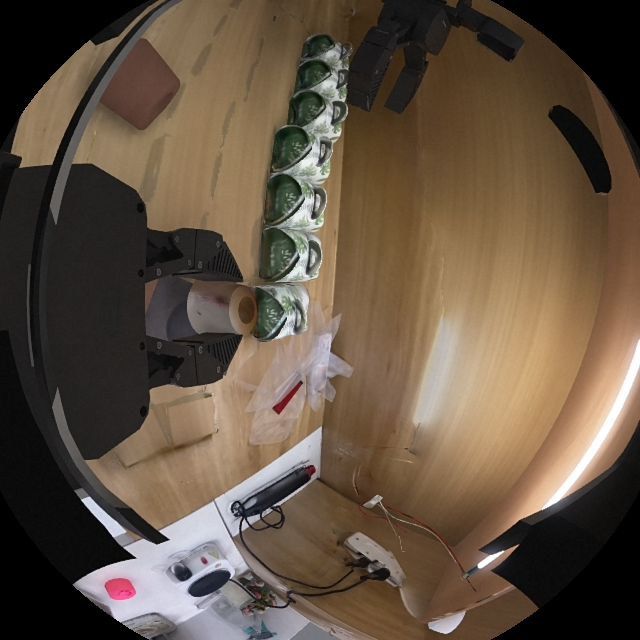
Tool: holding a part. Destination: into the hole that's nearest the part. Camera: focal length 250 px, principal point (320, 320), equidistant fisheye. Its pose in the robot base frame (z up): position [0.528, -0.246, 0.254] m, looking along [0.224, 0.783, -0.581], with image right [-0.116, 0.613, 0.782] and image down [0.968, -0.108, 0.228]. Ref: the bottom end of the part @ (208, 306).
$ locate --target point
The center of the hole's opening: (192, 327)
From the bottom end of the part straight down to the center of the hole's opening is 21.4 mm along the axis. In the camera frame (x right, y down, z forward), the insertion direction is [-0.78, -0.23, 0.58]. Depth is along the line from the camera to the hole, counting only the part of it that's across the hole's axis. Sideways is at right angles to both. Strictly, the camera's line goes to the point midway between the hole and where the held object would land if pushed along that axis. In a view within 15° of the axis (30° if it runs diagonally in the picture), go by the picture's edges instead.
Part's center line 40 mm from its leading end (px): (243, 305)
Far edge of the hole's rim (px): (213, 337)
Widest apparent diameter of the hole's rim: 57 px
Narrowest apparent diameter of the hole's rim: 49 px
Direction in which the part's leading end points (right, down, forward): [-0.94, -0.03, 0.33]
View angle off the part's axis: 45°
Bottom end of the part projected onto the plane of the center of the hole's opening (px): (198, 301)
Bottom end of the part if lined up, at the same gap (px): (202, 333)
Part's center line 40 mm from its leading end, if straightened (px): (231, 315)

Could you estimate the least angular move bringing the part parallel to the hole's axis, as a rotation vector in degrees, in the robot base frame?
[19, 9, 0]

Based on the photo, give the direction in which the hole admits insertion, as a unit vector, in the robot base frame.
[0.00, 0.00, -1.00]

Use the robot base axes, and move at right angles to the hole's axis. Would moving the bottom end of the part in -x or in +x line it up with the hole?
+x

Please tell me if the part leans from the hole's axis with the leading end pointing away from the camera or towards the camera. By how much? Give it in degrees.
Towards, 12°

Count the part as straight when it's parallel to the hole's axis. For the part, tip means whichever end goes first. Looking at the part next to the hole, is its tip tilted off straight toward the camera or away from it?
Its tip is tilted off toward the camera.

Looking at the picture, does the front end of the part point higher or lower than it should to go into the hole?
lower

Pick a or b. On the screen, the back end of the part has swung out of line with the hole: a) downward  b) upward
b

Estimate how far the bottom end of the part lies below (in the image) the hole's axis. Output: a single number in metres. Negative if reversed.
-0.024

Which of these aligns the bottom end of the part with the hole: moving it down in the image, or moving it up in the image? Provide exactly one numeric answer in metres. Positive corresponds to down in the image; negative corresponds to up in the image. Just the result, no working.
0.024
